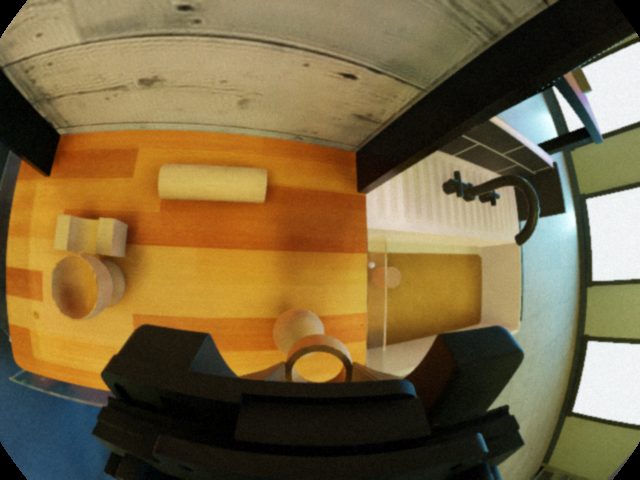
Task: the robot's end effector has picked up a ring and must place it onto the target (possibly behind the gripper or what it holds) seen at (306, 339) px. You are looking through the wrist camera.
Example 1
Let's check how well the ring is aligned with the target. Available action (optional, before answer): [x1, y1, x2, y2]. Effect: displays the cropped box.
[270, 320, 380, 430]
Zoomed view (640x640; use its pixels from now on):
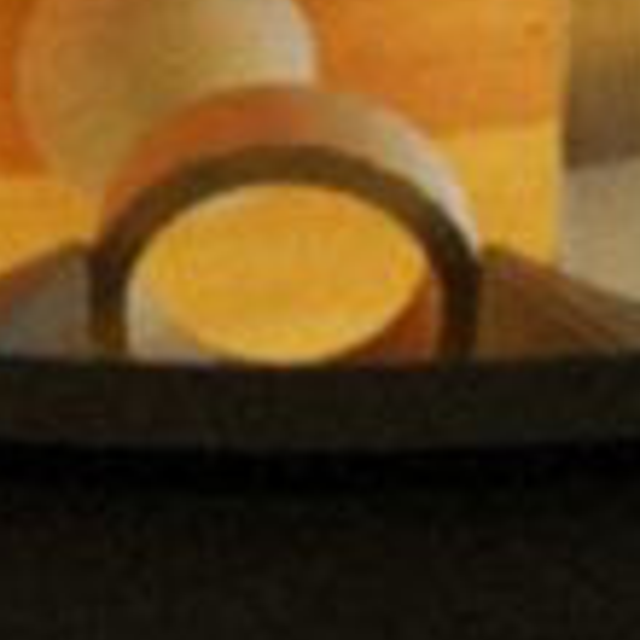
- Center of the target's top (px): (210, 114)
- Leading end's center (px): (283, 246)
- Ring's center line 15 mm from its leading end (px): (283, 316)
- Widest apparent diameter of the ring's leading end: 370 px
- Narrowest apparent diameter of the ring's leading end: 309 px
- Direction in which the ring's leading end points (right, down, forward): [-0.01, -0.06, 1.00]
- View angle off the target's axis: 23°
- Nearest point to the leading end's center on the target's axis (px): (281, 173)
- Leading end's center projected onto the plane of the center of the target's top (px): (212, 179)
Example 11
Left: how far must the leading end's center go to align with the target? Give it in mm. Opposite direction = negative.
0.2
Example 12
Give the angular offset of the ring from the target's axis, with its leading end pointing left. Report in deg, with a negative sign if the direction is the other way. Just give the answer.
-19
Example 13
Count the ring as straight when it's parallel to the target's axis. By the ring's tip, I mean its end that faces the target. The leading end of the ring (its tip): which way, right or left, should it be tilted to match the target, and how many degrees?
Left, 19°
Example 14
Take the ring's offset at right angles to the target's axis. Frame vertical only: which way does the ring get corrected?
Toward the top
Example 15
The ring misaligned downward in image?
Yes
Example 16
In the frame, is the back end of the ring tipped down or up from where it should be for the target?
down
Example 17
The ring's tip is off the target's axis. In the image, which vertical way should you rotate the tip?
Down
